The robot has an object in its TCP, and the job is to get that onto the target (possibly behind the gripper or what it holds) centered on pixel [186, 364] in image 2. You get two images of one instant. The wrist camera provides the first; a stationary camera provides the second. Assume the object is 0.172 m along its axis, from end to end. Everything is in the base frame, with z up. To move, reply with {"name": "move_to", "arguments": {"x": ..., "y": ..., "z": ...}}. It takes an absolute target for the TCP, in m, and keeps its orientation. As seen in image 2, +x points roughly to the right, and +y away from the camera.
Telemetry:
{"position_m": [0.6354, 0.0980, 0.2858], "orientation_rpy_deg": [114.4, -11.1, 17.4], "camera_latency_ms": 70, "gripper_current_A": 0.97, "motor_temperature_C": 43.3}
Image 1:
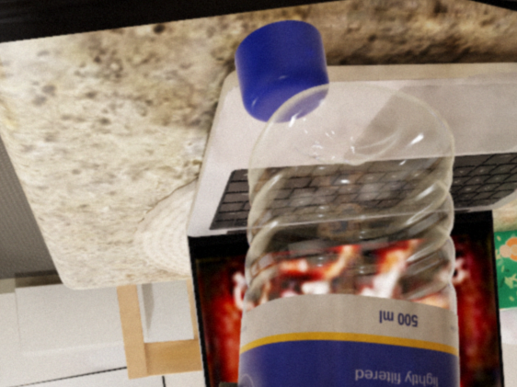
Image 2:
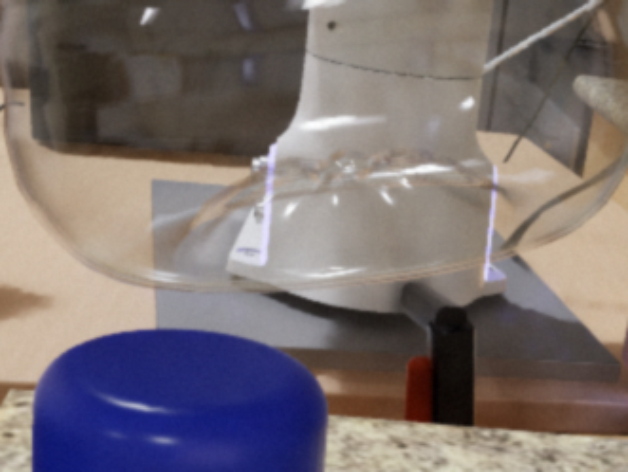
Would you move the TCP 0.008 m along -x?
{"name": "move_to", "arguments": {"x": 0.6274, "y": 0.0980, "z": 0.2858}}

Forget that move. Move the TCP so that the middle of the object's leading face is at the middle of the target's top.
{"name": "move_to", "arguments": {"x": 0.6201, "y": 0.0896, "z": 0.2715}}
